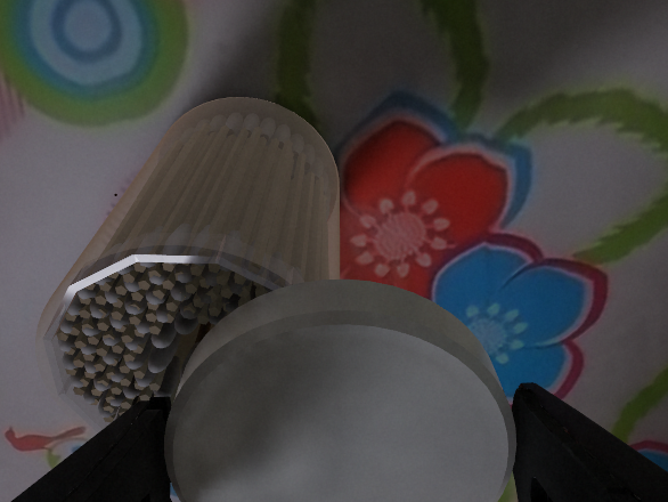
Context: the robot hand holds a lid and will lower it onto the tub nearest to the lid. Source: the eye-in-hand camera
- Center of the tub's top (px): [189, 371]
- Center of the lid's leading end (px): [340, 418]
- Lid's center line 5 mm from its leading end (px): [341, 442]
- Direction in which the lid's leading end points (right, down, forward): [-0.02, -0.36, 0.93]
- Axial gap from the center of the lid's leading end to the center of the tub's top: 5.7 mm
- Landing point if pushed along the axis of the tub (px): [340, 391]
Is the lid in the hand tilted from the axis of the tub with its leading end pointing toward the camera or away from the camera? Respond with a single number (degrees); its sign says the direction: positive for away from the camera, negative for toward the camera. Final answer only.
5.3
